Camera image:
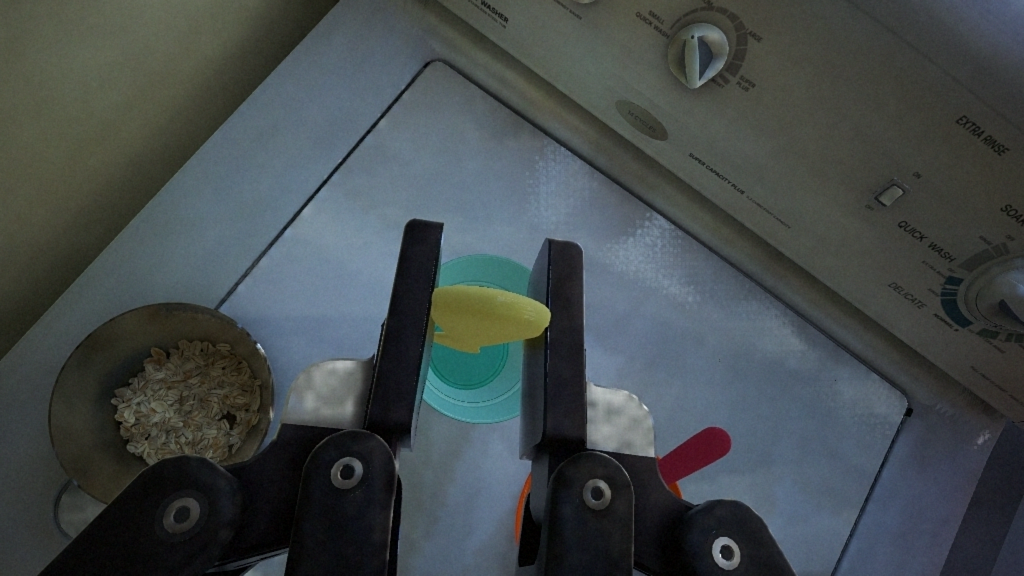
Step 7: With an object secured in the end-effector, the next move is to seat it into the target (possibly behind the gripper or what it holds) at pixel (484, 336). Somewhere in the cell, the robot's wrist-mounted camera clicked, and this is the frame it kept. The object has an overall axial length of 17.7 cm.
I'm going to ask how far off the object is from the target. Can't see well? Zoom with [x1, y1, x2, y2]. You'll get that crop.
[350, 210, 670, 530]
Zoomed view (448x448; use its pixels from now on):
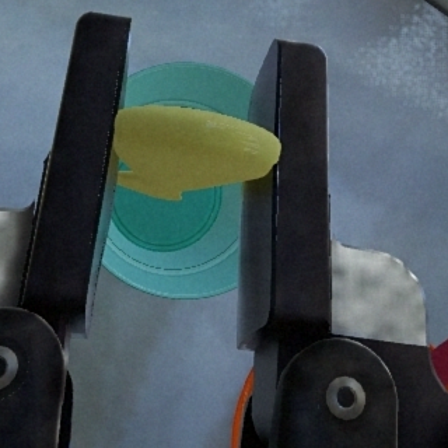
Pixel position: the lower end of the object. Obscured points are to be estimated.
(163, 197)
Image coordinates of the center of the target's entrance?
(188, 177)
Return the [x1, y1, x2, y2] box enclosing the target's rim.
[71, 66, 299, 295]
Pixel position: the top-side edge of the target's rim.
(189, 65)
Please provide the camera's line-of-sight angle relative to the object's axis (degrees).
3°
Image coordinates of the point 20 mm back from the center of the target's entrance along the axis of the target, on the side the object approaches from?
(193, 173)
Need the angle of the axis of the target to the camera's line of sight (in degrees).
7°
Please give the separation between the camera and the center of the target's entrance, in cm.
26.0 cm
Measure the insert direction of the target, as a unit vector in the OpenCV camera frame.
[-0.15, 0.16, 0.98]
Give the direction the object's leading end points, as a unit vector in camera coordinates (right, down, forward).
[-0.13, 0.16, 0.98]
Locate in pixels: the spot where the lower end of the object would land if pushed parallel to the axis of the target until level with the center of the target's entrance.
(162, 198)
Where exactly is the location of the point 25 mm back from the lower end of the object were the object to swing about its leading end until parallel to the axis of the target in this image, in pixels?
(168, 194)
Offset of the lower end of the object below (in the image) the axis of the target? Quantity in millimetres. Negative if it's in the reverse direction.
+7.6
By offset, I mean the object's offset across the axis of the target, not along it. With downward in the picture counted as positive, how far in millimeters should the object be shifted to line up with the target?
-7.6 mm
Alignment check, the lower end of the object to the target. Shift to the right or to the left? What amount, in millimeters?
right, 9.1 mm
